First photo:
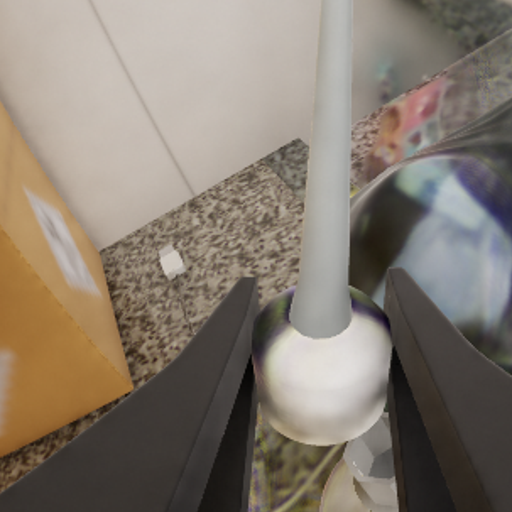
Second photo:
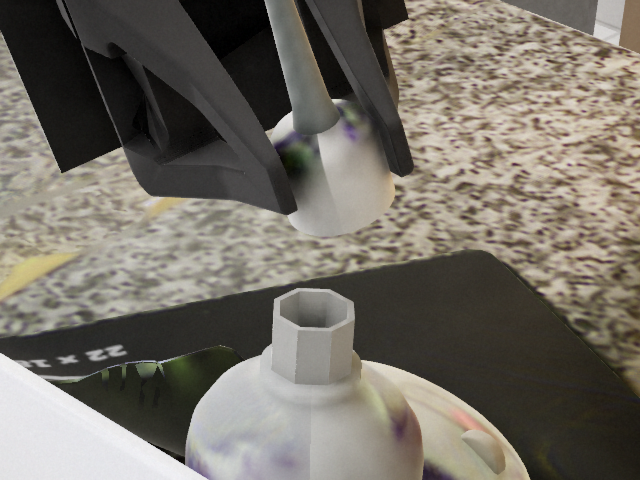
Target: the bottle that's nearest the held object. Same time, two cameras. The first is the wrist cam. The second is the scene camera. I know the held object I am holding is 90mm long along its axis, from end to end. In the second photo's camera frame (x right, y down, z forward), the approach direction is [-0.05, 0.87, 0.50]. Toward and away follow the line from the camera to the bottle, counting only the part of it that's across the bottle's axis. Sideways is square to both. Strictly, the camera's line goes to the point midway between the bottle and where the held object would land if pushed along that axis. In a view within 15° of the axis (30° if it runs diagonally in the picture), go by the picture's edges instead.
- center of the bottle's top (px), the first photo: [384, 447]
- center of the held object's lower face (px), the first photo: [322, 391]
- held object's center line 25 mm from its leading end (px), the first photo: [320, 307]
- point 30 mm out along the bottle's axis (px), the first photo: [343, 378]
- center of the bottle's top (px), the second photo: [314, 308]
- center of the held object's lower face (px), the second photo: [341, 201]
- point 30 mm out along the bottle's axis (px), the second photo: [321, 195]
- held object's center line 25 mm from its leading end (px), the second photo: [313, 111]
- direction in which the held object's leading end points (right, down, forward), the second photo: [0.25, 0.78, 0.58]
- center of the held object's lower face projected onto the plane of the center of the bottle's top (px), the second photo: [334, 305]
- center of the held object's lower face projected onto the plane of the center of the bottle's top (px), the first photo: [362, 452]
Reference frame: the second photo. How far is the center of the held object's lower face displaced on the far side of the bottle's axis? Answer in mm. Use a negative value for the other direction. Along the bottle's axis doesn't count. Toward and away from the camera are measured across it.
2
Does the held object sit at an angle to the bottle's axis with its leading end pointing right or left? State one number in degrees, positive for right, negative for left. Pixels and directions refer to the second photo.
17
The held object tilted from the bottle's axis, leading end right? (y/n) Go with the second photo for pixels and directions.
yes
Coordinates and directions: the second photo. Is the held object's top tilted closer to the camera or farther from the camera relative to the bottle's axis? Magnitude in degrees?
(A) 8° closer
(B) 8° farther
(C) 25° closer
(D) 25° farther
A
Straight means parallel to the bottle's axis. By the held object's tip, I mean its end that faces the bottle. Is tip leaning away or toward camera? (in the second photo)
away
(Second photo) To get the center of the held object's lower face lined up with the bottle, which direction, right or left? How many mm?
5 mm left
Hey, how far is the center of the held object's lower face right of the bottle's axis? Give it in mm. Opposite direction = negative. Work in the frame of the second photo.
5
